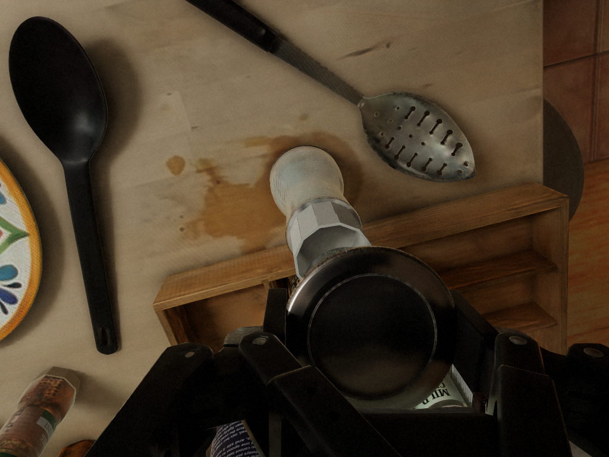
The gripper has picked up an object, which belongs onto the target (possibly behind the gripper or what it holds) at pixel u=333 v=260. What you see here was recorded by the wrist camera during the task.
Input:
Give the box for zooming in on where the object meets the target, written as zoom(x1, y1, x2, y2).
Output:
zoom(200, 147, 510, 457)
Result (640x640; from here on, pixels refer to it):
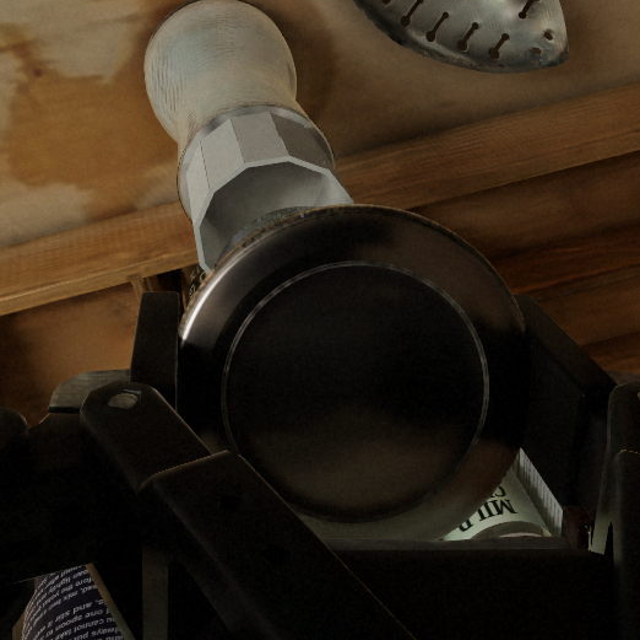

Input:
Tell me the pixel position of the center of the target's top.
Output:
[276, 233]

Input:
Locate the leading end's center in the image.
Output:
[302, 301]

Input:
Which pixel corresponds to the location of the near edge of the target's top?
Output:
[250, 161]

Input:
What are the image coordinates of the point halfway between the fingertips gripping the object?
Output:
[327, 326]

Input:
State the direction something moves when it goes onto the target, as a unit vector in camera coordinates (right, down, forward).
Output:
[-0.09, -0.37, 0.93]

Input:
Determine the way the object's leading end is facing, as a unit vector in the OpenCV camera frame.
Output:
[-0.04, -0.10, 0.99]

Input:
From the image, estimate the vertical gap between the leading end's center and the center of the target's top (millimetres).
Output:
10.6 mm

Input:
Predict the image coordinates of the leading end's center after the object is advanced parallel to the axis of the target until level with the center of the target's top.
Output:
[295, 280]

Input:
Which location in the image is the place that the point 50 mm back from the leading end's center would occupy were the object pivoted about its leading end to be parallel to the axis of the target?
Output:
[350, 437]

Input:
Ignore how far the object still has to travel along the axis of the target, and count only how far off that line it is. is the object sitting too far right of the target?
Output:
yes

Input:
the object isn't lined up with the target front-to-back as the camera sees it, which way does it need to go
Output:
forward, toward the camera

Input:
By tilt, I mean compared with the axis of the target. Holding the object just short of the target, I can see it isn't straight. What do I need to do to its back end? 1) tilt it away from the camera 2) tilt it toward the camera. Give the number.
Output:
1

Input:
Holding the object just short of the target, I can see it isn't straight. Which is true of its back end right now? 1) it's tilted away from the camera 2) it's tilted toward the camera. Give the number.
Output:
2

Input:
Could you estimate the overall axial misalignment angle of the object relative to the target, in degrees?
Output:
16°
